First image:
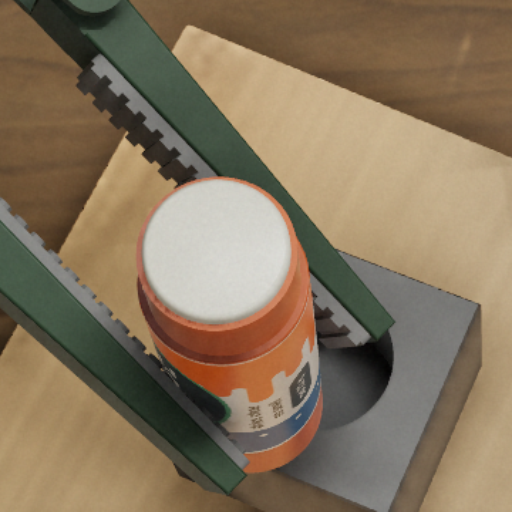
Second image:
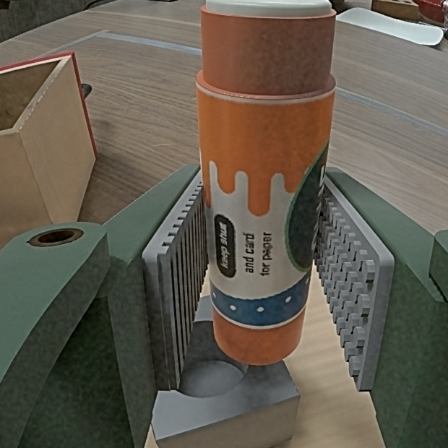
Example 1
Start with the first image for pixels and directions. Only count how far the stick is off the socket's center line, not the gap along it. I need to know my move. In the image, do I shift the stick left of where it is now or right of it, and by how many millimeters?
Right of it, 14.6 mm
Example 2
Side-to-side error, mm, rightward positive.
-14.6 mm
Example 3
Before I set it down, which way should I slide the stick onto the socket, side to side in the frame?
Right
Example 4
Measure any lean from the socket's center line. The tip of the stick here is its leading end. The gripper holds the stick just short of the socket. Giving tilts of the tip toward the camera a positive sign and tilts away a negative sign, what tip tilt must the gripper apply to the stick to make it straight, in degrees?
+3.7°
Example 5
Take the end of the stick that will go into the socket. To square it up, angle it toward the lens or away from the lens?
Toward the lens
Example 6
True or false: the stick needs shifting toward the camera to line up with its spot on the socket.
False
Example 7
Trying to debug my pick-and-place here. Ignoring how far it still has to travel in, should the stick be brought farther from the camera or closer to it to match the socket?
Farther
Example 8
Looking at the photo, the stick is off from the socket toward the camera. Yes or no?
Yes
